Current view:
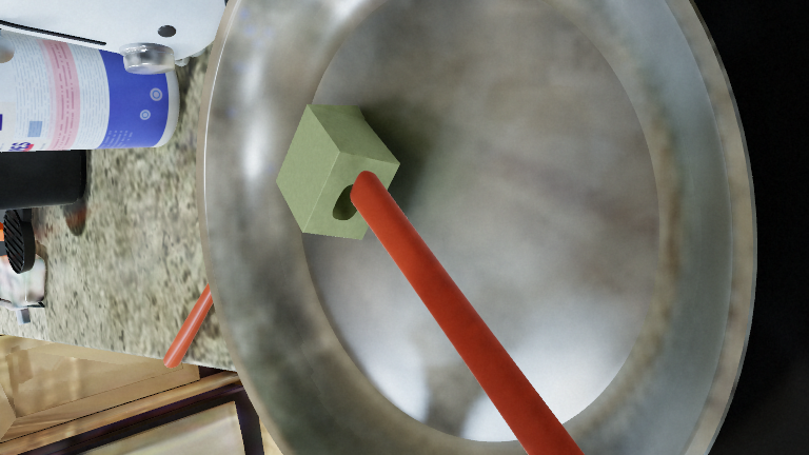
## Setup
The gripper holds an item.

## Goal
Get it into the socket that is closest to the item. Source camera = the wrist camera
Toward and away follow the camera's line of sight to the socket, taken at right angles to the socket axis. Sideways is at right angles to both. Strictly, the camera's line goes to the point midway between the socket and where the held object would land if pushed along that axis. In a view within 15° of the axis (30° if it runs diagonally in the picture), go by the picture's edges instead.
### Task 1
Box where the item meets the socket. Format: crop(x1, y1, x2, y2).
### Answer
crop(200, 40, 430, 270)
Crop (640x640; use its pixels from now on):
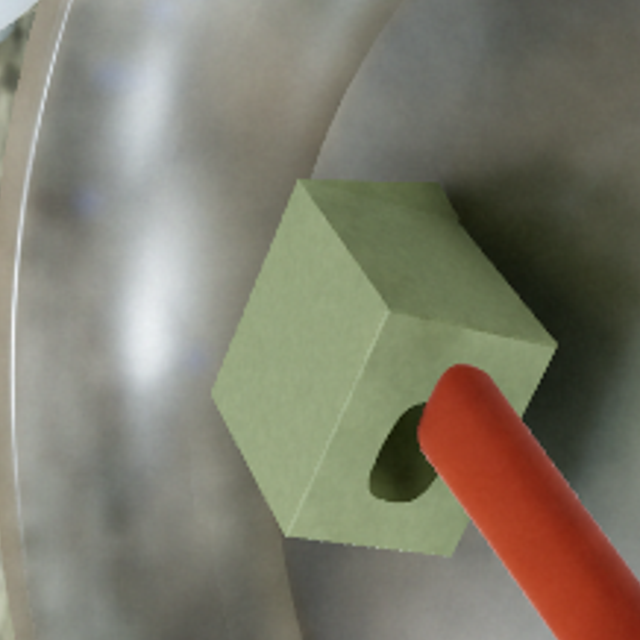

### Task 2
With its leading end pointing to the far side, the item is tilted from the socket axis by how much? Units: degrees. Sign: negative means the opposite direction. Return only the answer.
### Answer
+1.2

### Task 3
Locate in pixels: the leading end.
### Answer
[442, 394]

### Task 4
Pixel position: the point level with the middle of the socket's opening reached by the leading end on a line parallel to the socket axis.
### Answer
[409, 348]

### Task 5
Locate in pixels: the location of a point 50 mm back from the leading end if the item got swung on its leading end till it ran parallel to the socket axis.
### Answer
[575, 585]

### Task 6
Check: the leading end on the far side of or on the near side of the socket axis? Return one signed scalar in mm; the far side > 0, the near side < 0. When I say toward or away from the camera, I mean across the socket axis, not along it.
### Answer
-20

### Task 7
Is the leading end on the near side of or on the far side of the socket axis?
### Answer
Near side

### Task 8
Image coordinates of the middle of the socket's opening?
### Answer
[414, 453]

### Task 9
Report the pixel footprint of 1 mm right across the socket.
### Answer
5.8

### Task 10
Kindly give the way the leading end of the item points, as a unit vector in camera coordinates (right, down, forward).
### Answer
[-0.42, -0.57, 0.71]

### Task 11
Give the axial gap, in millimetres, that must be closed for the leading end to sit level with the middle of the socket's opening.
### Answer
14 mm
